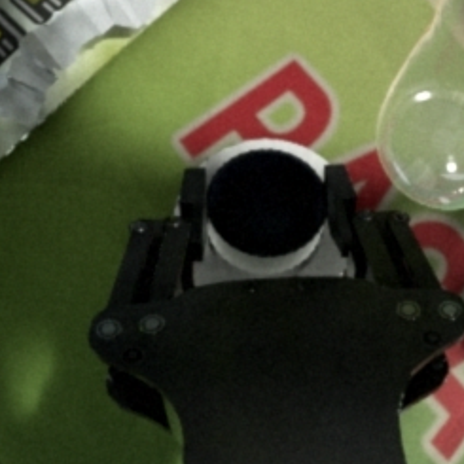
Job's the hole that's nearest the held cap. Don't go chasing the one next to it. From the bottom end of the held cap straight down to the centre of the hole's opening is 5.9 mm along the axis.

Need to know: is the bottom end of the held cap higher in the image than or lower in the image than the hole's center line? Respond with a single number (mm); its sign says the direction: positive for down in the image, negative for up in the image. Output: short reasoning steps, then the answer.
Leading end at (264, 222), hole at (264, 224)
Gap along the axis ≈ 5.9 mm
Pushed straight in, it lands at (264, 226)
Its miss has a component of 2.1 px down in the image
Scale that way ≈ 2.63 px/mm
Offset = 2.1 / 2.63 = 0.8 mm
Answer: +0.8
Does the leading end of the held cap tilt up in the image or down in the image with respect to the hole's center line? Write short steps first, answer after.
Leading end at (264, 222)
10 mm back along its center line: (265, 211)
If it were straight, that would be at (264, 216)
The difference has a component of 5.3 px up in the image
At about 2.84 px/mm, that's 5.3 / 2.84 = 1.9 mm
Its top leans asin(1.9 / 10) = 11° that way, so its leading end points down in the image
Answer: Down
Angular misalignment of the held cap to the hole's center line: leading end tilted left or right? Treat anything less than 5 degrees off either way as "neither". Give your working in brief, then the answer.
Leading end at (264, 222)
10 mm back along its center line: (265, 211)
If it were straight, that would be at (264, 216)
The difference has a component of 1.6 px right
At about 2.97 px/mm, that's 1.6 / 2.97 = 0.5 mm
Its top leans asin(0.5 / 10) = 3° that way, so its leading end points left
Answer: neither
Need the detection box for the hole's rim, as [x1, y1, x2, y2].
[204, 168, 324, 282]
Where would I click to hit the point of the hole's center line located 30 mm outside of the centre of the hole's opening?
(265, 203)
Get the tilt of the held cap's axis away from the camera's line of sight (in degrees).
24
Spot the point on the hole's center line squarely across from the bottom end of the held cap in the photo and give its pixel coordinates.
(264, 220)
